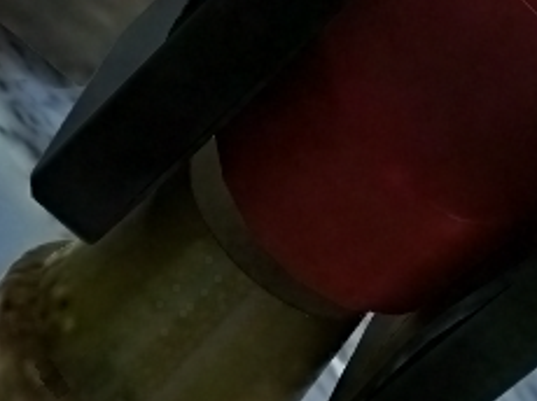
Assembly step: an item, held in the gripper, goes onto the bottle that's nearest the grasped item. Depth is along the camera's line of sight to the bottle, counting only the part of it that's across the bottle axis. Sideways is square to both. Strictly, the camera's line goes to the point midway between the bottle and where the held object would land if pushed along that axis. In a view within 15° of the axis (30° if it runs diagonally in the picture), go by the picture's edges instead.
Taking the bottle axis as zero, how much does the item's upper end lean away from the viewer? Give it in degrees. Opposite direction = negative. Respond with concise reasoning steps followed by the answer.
If it were straight, the item would be seen about 61° from end-on
It's seen about 46° from end-on
Its upper end leans 61 - 46 = 15° toward the viewer, so its leading end points away from the viewer
Answer: -15
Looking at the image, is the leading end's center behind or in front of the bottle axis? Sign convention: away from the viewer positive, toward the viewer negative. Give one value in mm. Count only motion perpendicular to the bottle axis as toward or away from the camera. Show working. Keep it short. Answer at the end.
Leading end at [347, 176], bottle at [284, 227]
Gap along the axis ≈ 8.0 mm
Pushed straight on, it lands at [282, 242]
Its miss has a component of 12.0 px toward the viewer
Scale that way ≈ 6.58 px/mm
Offset = 12.0 / 6.58 = 1.8 mm
Answer: -1.8
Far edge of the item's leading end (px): [424, 100]
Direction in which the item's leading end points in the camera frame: [-0.51, 0.48, 0.72]
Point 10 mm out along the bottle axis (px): [365, 144]
